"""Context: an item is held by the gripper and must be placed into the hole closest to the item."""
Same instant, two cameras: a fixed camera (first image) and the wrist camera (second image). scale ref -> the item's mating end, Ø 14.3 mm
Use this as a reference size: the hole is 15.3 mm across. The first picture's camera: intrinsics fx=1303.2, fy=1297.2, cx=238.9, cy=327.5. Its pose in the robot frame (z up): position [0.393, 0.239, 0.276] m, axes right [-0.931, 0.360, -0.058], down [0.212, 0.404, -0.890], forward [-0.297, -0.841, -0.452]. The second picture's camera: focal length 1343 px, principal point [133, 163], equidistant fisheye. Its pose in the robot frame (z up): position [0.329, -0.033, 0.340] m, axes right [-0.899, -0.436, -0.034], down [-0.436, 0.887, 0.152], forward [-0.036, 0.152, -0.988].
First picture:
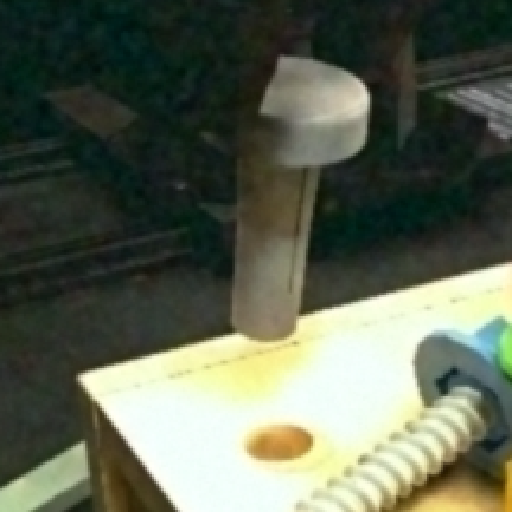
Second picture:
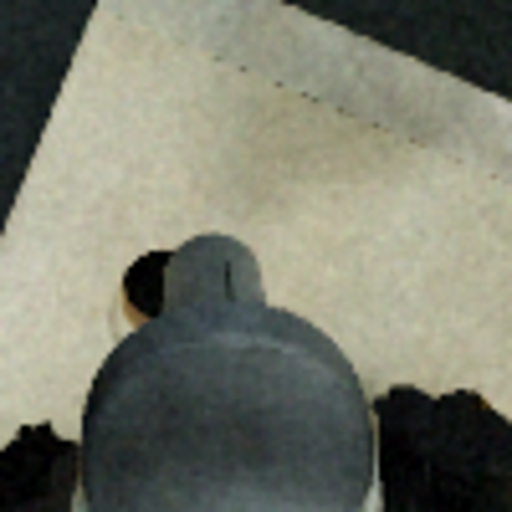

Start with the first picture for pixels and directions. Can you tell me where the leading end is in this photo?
[264, 324]
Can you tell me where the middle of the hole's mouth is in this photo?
[277, 442]
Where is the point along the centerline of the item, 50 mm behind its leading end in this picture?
[284, 108]
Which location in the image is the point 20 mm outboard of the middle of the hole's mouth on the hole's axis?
[273, 360]
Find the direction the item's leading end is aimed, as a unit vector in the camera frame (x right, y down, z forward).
[-0.07, 0.84, 0.54]
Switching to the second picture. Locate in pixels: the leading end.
[212, 276]
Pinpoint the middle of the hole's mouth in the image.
[166, 295]
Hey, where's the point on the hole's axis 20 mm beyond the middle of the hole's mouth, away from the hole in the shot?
[164, 328]
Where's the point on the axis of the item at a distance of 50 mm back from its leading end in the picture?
[226, 450]
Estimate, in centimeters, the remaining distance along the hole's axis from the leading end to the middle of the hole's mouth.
2.30 cm
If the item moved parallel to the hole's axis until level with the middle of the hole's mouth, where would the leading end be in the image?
[209, 243]
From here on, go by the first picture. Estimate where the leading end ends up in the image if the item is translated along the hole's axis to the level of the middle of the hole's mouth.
[269, 416]
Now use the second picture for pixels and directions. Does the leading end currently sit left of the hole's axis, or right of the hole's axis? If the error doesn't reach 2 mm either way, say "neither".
Right
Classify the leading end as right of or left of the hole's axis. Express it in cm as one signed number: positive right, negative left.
0.69
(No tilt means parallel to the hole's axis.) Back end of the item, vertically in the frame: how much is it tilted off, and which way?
9°, down
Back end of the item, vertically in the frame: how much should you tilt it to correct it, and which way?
9°, up
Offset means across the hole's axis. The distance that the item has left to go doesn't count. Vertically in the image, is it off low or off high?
High
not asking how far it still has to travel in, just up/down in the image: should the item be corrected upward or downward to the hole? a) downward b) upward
a
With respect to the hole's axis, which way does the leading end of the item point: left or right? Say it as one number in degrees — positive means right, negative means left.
-1
